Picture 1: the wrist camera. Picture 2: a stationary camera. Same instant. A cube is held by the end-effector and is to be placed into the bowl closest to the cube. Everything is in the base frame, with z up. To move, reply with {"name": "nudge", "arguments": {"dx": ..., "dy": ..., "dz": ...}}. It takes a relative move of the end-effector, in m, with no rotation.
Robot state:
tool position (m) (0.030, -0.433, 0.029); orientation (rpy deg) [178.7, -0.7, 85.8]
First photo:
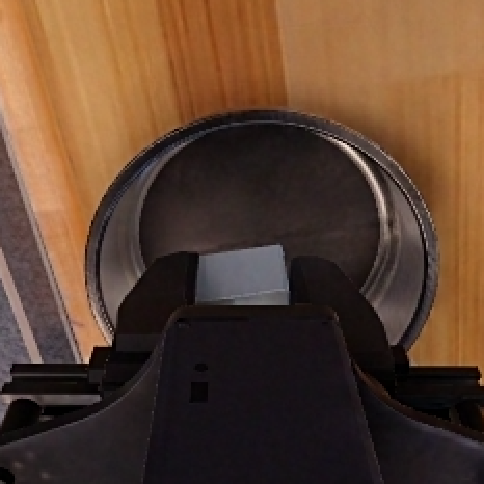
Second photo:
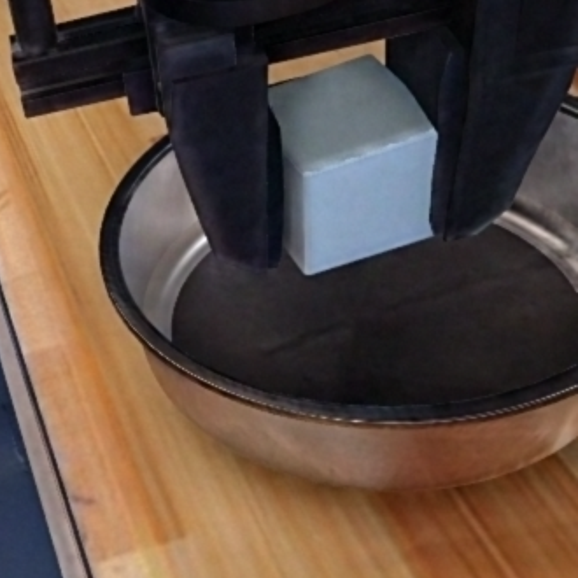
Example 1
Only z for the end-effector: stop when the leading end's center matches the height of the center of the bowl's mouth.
{"name": "nudge", "arguments": {"dx": 0.000, "dy": 0.000, "dz": -0.001}}

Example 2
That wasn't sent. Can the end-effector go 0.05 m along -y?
{"name": "nudge", "arguments": {"dx": 0.000, "dy": -0.050, "dz": 0.000}}

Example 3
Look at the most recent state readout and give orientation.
[178.7, -0.7, 85.8]
